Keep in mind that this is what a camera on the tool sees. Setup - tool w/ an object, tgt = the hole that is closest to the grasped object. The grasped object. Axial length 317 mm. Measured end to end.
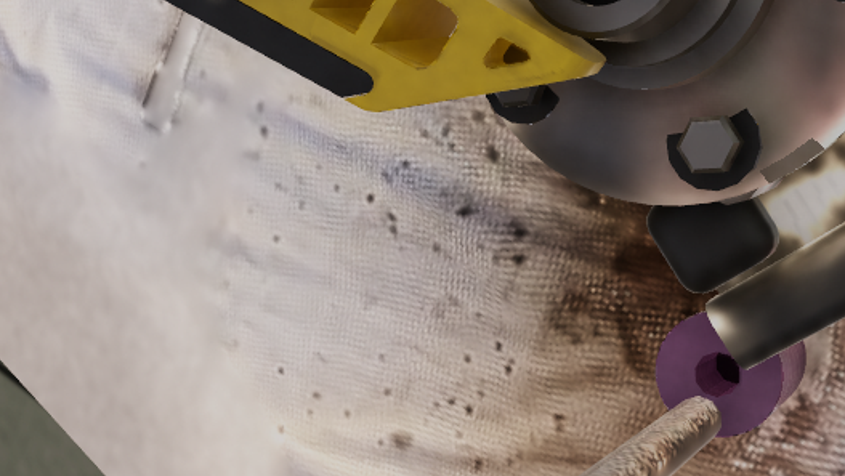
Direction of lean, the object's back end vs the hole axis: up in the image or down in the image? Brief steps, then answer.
Leading end at [700, 417]
50 mm back along its center line: [635, 469]
If it were straight, that would be at [643, 459]
The difference has a component of 11.5 px down in the image
At about 4.58 px/mm, that's 11.5 / 4.58 = 2.5 mm
Its back end leans asin(2.5 / 50) = 3° that way, so its leading end points up in the image
Answer: Down

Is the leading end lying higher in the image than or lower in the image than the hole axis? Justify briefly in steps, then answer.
Leading end at [700, 417], hole at [717, 374]
Gap along the axis ≈ 25.4 mm
Pushed straight in, it lands at [722, 401]
Its miss has a component of 26.6 px down in the image
Scale that way ≈ 3.53 px/mm
Offset = 26.6 / 3.53 = 7.5 mm
Answer: Lower

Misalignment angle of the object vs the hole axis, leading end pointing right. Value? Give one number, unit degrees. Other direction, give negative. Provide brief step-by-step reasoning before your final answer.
Leading end at [700, 417]
50 mm back along its center line: [635, 469]
If it were straight, that would be at [643, 459]
The difference has a component of 7.3 px left
At about 4.54 px/mm, that's 7.3 / 4.54 = 1.6 mm
Its back end leans asin(1.6 / 50) = 2° that way, so its leading end points right
Answer: 2

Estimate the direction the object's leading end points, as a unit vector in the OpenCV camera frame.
[0.47, -0.13, 0.87]

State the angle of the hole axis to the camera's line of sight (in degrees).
15°

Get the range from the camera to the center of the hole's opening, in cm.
29.3 cm

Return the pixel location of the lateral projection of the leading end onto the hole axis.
[694, 388]
